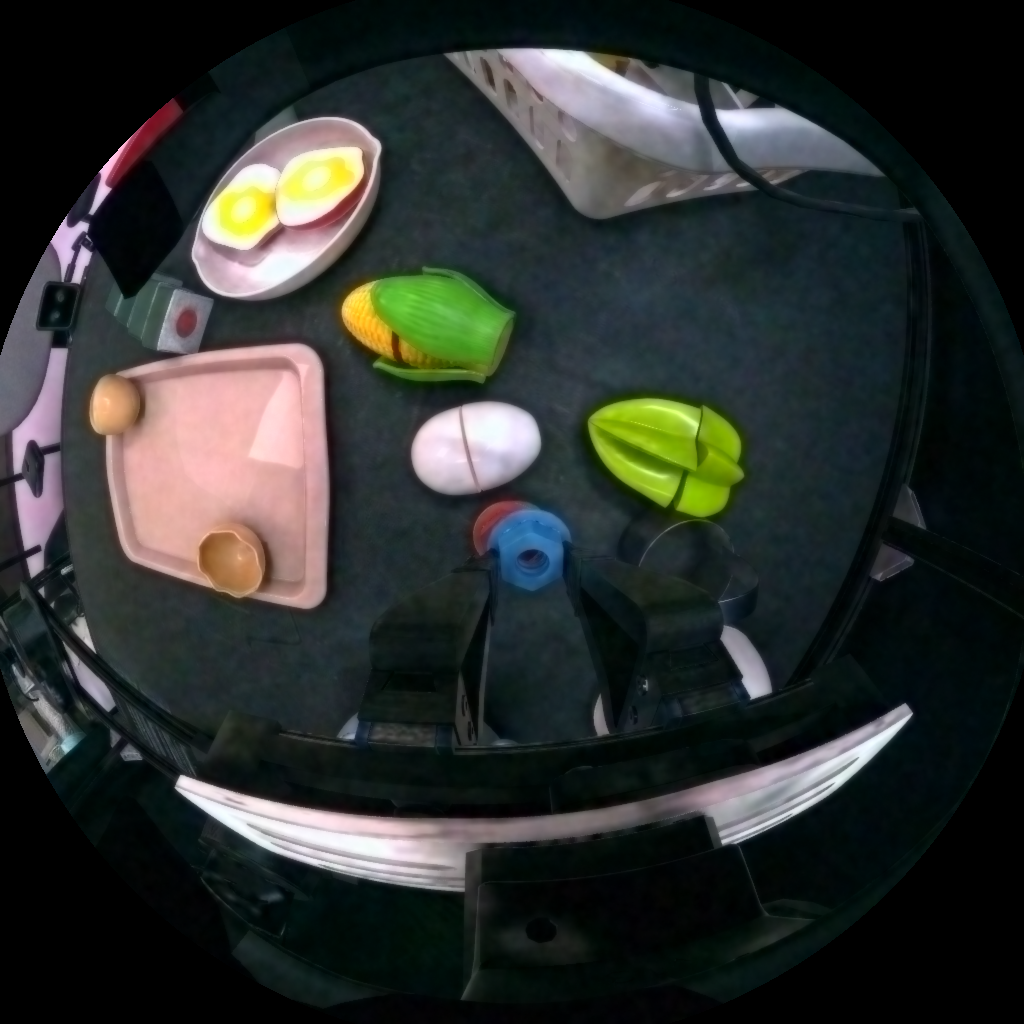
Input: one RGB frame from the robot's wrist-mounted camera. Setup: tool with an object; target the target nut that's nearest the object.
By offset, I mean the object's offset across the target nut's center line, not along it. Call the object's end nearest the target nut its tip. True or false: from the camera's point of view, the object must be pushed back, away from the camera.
True
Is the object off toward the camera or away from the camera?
toward the camera
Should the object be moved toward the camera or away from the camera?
away from the camera
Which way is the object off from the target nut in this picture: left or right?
right
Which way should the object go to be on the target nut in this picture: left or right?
left
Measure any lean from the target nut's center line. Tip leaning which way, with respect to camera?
Toward the camera.
